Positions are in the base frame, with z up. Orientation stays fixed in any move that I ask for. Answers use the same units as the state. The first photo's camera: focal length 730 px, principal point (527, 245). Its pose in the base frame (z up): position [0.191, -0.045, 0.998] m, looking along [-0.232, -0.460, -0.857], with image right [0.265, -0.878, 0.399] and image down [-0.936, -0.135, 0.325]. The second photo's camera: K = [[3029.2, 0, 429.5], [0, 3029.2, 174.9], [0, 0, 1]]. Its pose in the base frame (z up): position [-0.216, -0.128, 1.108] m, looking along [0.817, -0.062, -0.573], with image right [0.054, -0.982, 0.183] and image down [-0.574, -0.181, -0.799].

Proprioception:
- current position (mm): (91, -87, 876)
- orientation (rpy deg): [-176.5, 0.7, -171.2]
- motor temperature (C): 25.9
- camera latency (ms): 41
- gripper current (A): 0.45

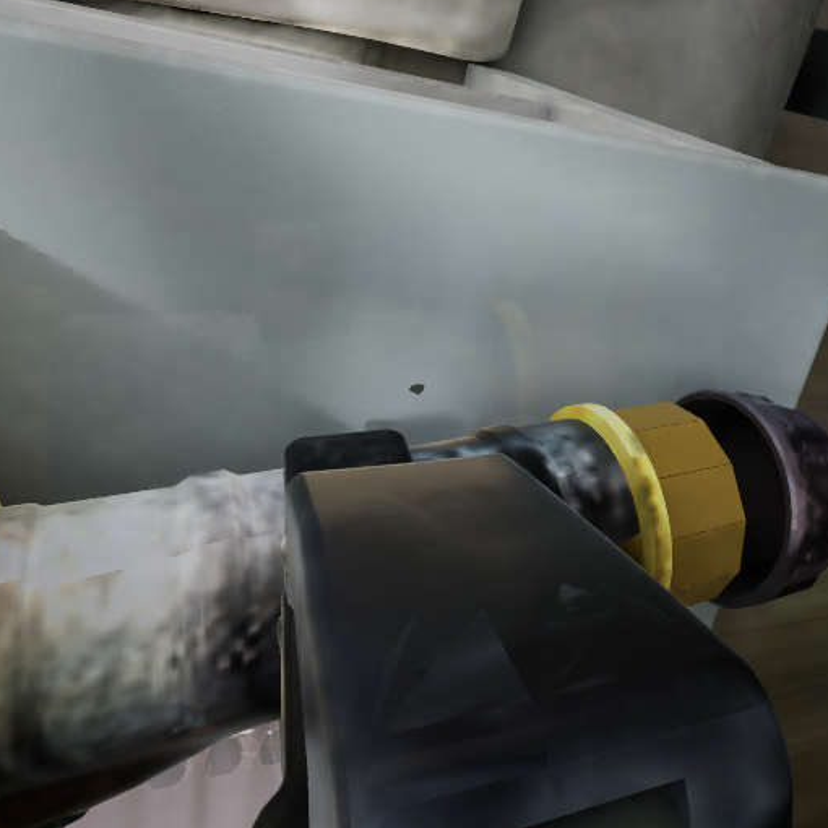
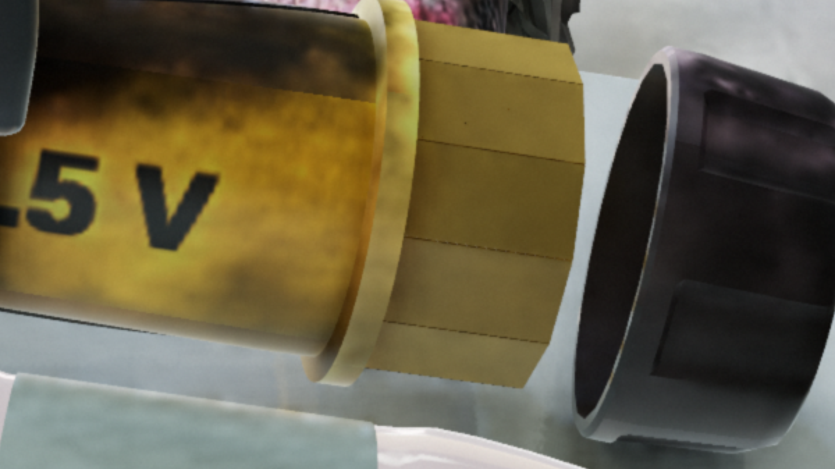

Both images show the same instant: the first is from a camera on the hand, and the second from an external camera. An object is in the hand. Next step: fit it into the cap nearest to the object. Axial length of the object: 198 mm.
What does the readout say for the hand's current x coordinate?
91 mm
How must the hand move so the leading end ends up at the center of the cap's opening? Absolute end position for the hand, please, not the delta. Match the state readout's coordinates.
(91, -99, 875)
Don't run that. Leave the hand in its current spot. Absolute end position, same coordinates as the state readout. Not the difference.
(91, -87, 876)
